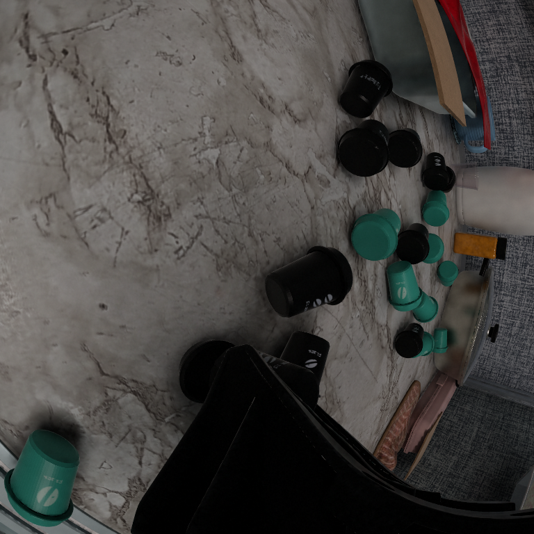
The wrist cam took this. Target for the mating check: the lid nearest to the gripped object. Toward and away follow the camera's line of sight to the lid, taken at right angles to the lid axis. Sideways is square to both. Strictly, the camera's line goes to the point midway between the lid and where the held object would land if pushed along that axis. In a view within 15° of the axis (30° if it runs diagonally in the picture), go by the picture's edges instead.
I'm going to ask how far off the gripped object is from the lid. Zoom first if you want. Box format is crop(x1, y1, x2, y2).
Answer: crop(160, 290, 340, 470)
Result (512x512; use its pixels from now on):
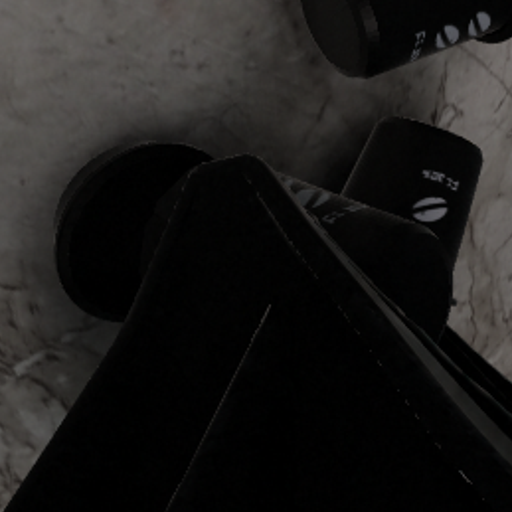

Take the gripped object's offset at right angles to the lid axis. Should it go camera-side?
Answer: Yes.

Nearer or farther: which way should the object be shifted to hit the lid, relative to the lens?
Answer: Nearer

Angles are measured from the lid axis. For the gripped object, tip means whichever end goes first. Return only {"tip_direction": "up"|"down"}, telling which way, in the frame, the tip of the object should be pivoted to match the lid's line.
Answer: {"tip_direction": "up"}

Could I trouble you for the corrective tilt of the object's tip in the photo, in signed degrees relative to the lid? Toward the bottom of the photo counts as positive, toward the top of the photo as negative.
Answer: -12.1°
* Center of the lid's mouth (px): [153, 239]
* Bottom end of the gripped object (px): [211, 245]
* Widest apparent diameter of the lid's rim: 178 px
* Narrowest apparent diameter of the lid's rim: 137 px
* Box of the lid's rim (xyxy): [69, 156, 229, 314]
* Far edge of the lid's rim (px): [202, 280]
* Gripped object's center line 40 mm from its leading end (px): [402, 313]
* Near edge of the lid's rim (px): [96, 189]
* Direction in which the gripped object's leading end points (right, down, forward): [-0.72, 0.03, 0.69]
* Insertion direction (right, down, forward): [-0.63, -0.16, 0.76]
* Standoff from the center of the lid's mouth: 9.7 mm
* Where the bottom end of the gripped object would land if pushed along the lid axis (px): [182, 220]
